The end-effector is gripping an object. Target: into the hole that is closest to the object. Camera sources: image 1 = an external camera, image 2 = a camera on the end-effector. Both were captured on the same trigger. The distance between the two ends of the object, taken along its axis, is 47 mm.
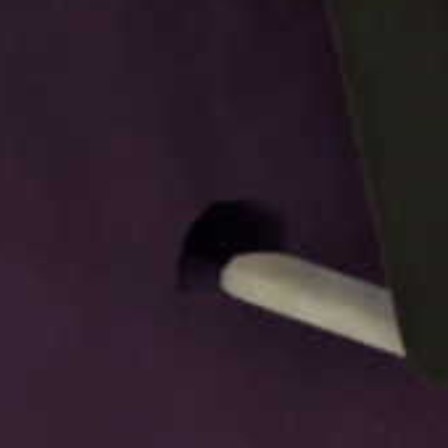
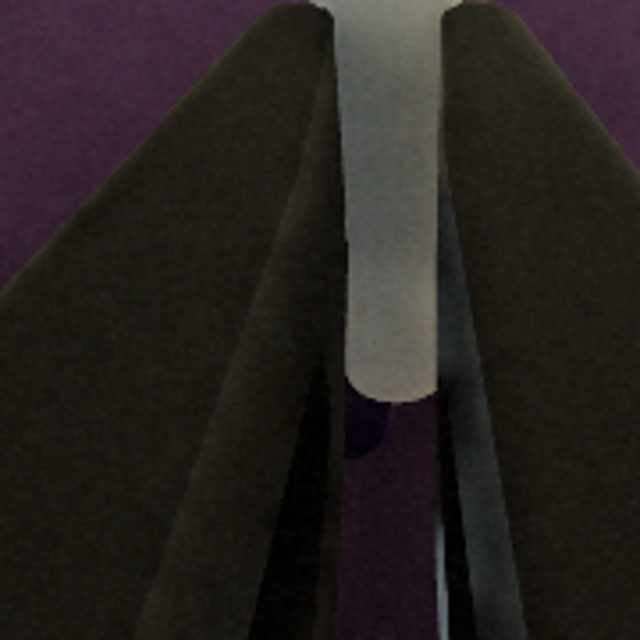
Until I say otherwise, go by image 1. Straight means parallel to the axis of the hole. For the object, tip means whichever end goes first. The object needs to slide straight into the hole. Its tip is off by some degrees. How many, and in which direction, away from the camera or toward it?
9 degrees, toward the camera.
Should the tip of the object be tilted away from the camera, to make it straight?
Yes
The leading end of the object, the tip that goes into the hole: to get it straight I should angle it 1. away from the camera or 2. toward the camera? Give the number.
1
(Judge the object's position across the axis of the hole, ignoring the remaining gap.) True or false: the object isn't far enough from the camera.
True
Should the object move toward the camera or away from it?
away
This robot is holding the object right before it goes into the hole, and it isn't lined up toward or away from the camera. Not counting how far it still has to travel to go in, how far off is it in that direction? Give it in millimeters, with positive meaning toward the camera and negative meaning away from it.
+4.3 mm
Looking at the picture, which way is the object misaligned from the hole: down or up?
Down
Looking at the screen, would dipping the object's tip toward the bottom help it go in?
Yes
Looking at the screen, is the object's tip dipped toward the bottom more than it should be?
No
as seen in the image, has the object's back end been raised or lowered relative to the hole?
it's been lowered.
